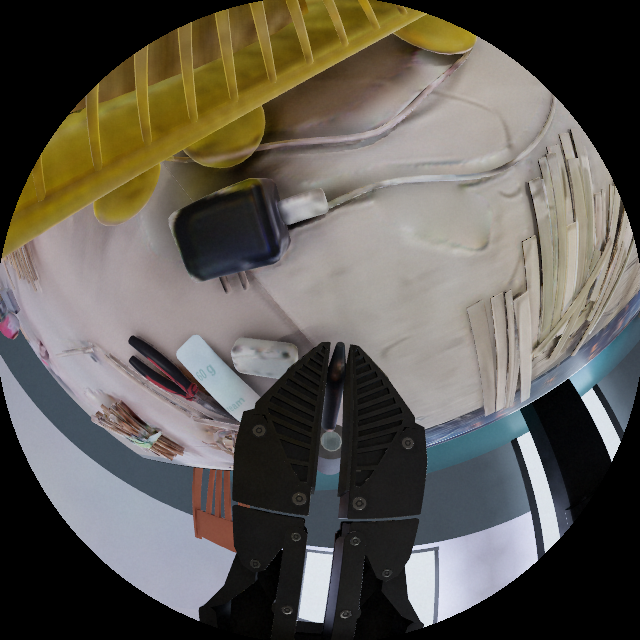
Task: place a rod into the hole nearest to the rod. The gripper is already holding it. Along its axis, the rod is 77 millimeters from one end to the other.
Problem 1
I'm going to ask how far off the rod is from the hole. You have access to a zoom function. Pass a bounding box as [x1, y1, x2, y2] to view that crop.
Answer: [270, 380, 370, 480]
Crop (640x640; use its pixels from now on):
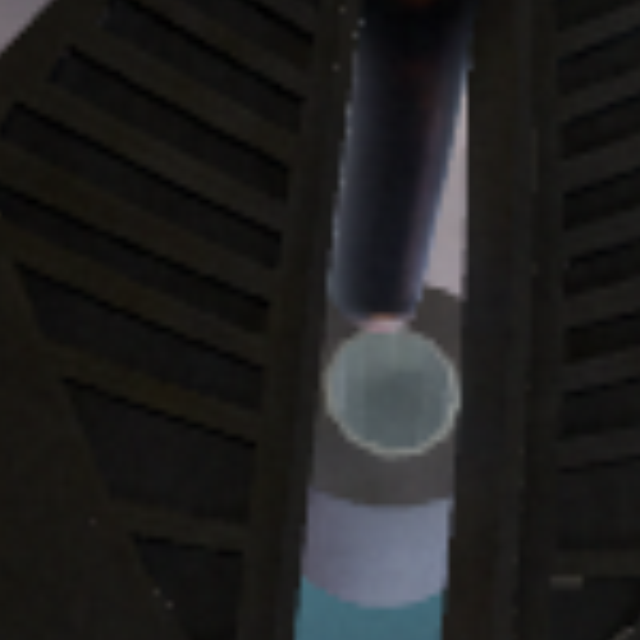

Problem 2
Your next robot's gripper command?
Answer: Swing the rod's rear end 3° left, pivoting on its leading end. Shift the rod 3 mm right and 2 mm toward the camera. Then push it straight in.

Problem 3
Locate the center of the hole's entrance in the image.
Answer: (392, 389)

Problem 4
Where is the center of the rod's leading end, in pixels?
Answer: (372, 293)

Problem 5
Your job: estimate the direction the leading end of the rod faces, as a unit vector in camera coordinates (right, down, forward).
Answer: [-0.05, 0.82, 0.56]

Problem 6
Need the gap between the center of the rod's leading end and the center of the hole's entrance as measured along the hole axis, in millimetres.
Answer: 22

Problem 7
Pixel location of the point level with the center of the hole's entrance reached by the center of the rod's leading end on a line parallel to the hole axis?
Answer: (369, 374)
